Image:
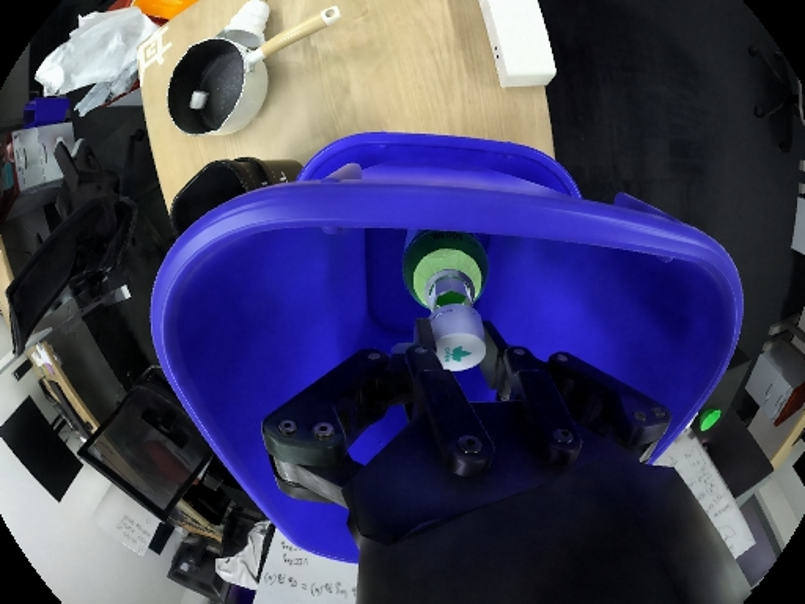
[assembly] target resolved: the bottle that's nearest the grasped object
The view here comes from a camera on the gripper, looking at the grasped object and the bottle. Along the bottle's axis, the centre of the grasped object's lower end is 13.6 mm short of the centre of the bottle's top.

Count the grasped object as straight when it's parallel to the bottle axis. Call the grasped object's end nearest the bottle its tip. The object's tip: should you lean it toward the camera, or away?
away
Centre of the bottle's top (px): (451,308)
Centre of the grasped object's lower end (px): (454,323)
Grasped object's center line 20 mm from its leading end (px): (457,353)
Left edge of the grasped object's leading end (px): (426,327)
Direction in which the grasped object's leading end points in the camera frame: [0.02, -0.67, 0.74]
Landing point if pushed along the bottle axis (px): (452,311)
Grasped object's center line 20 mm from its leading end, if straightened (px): (456,345)
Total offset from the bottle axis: 2.3 mm
